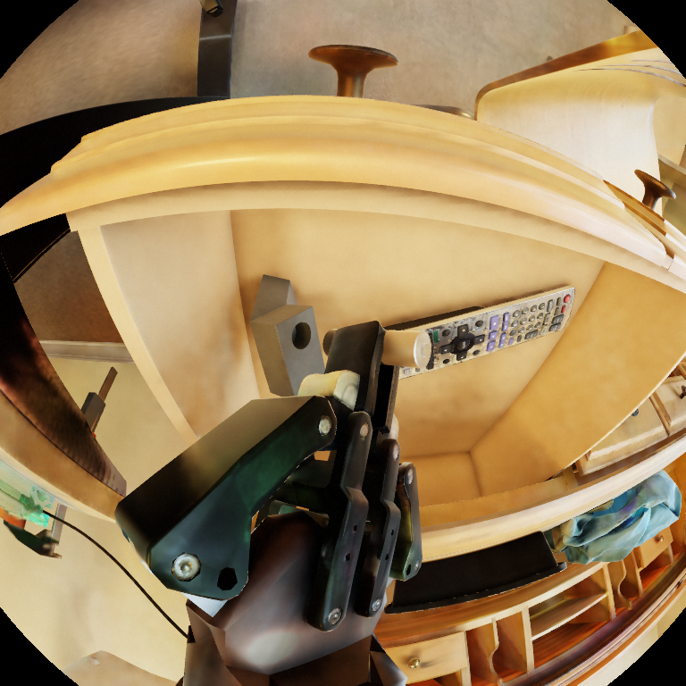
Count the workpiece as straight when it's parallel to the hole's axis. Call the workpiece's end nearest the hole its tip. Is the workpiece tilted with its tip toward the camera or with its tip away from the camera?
It's tilted 8° with its tip away from the camera.
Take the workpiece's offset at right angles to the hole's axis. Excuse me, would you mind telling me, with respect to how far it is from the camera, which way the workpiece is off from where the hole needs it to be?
Too near the camera
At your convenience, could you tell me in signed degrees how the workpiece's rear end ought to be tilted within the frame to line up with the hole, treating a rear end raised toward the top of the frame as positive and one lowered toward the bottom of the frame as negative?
-4°
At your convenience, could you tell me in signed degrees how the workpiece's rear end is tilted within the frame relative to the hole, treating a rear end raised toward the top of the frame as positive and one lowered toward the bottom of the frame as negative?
+4°
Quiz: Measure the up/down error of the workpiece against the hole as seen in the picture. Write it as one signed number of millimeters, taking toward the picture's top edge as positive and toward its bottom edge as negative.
-1.5 mm
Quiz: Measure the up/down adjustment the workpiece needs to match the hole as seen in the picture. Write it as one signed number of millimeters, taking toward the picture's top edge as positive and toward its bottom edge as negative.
+1.5 mm
